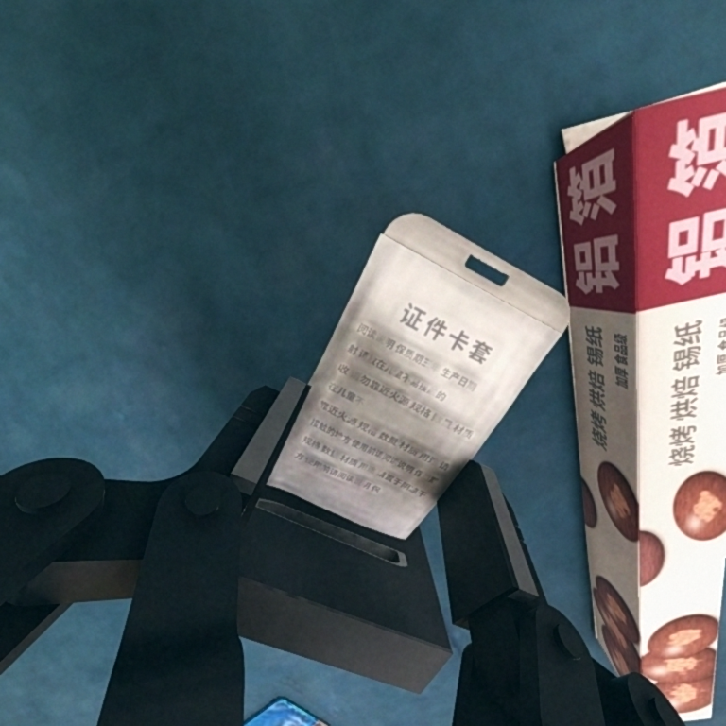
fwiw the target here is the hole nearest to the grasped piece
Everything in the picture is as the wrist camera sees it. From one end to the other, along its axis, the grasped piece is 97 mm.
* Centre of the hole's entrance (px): (331, 531)
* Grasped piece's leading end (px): (336, 512)
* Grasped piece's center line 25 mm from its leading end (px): (368, 460)
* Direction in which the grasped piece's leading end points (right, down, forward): [-0.44, 0.84, 0.31]
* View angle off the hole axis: 49 degrees
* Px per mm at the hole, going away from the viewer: 1.9
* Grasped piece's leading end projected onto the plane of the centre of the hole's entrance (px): (321, 538)
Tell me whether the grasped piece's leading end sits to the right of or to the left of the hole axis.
Left
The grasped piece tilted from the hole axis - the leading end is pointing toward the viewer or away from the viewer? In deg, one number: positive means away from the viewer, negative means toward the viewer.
5
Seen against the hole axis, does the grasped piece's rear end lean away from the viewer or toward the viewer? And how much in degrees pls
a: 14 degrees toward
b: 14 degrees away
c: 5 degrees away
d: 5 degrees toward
d
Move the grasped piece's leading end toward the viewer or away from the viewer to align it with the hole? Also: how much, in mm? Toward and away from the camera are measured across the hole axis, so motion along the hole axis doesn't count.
5.9 mm away
